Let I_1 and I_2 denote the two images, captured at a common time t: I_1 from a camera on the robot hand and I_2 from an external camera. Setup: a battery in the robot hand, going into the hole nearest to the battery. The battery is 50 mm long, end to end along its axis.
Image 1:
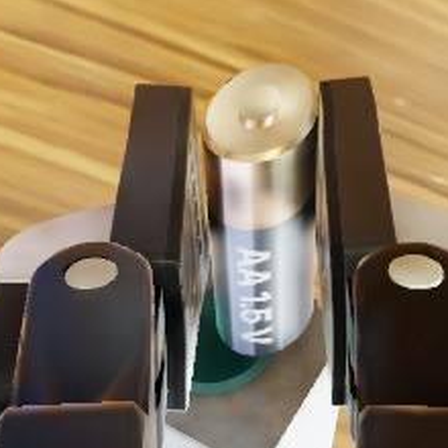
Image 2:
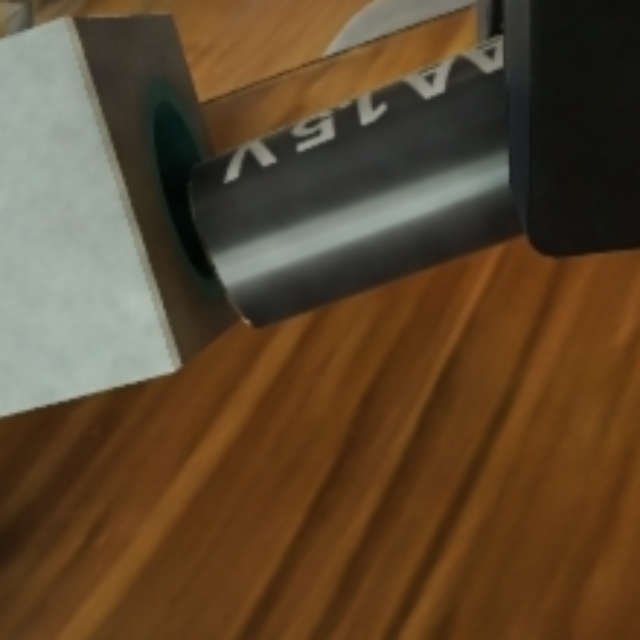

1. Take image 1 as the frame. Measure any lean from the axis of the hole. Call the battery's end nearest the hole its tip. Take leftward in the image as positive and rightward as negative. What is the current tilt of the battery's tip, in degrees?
-4°

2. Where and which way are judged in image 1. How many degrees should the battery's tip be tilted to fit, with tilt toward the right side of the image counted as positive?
-4°

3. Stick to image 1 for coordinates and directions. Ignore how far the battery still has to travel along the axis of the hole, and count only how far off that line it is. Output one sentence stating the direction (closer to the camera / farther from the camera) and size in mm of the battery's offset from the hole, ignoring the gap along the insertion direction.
The battery is 2.9 mm farther from the camera.

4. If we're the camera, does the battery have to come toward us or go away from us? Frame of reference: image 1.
toward us

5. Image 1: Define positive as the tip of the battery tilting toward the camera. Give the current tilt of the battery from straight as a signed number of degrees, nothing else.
-4

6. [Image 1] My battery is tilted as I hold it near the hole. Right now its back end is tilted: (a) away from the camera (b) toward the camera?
b

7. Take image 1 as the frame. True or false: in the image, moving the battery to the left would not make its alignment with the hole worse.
True

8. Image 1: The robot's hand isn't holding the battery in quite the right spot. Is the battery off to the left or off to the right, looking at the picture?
It's off to the right.
